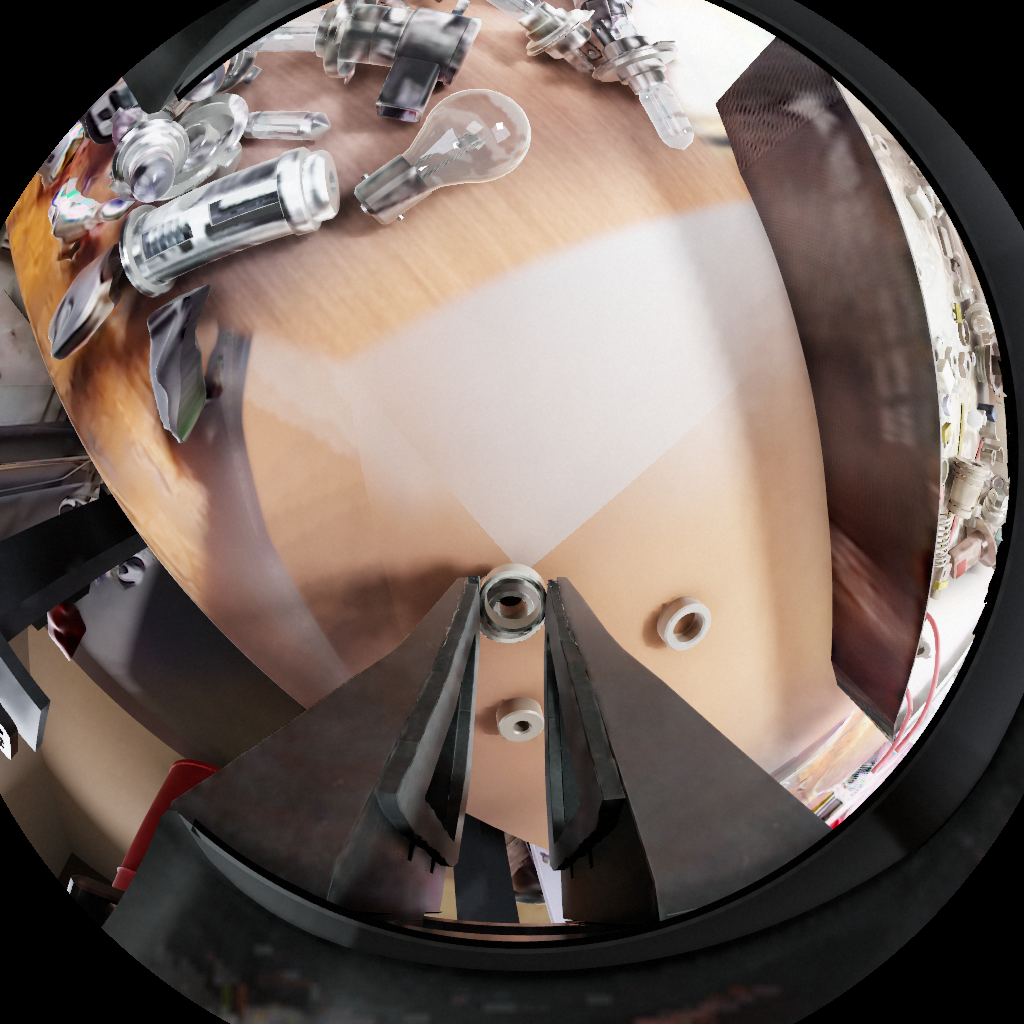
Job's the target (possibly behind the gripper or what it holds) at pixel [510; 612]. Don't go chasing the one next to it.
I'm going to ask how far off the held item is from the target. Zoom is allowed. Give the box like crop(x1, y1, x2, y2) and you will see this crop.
crop(440, 470, 660, 690)
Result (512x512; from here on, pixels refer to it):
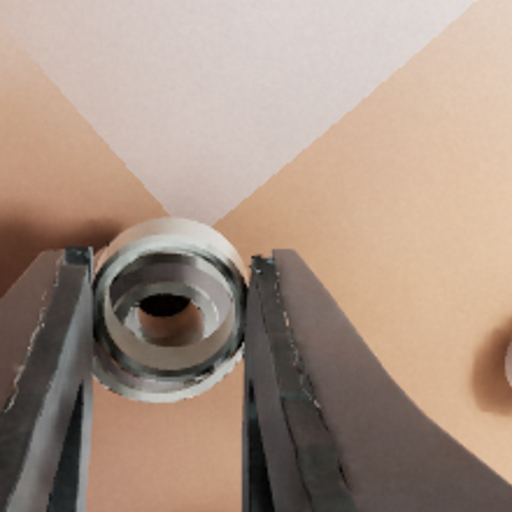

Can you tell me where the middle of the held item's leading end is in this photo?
[170, 289]

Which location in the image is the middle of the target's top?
[164, 331]

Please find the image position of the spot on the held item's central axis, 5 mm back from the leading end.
[169, 306]

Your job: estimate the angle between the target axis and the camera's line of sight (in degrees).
31 deg

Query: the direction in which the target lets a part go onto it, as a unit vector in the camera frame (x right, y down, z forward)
[-0.14, -0.27, 0.95]

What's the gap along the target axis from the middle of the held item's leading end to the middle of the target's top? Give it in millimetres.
3.8 mm

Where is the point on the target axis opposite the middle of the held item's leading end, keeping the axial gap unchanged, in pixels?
[168, 347]

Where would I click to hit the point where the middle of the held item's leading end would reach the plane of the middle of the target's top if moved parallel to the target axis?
[166, 274]

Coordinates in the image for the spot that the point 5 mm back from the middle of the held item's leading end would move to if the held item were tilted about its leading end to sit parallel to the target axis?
[177, 310]

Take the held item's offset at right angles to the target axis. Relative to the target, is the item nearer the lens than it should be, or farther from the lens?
Nearer

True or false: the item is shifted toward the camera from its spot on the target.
True

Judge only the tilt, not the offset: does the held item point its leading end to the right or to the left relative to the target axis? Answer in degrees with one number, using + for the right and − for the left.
8

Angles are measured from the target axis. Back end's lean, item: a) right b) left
b

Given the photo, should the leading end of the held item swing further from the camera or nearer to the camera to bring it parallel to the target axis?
Nearer

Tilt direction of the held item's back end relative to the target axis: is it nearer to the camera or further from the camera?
Nearer

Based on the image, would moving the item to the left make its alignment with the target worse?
No

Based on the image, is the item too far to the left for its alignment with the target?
No
